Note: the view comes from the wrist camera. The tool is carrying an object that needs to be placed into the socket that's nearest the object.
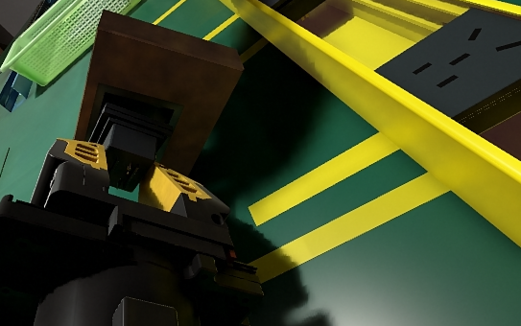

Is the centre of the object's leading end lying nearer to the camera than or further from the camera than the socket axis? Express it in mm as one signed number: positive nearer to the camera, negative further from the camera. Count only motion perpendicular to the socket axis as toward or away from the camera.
1.5

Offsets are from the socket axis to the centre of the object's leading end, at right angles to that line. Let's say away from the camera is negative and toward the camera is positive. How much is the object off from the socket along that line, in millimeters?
+1.5 mm

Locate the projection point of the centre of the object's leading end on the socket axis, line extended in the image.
(129, 138)

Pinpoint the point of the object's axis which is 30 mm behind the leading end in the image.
(121, 174)

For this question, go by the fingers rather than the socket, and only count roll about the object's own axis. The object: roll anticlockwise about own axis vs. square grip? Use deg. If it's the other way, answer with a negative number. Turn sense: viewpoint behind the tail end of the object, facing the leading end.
0

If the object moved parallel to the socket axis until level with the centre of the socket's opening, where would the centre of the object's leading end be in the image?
(128, 127)

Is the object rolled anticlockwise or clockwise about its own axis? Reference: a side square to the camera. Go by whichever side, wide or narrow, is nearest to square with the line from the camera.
clockwise

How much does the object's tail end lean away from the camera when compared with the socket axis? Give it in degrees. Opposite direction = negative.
9

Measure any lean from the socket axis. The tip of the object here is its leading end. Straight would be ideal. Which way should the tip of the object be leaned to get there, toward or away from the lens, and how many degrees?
Away from the lens, 9°

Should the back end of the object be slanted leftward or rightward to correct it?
It should be slanted rightward.

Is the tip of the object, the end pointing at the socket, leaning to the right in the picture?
Yes

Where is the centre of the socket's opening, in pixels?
(130, 129)

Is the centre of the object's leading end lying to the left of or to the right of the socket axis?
left

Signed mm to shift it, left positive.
-1.4 mm

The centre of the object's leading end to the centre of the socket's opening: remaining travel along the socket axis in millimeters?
9.3 mm

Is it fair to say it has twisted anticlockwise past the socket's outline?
No

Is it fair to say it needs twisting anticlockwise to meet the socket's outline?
Yes

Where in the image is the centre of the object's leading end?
(127, 136)
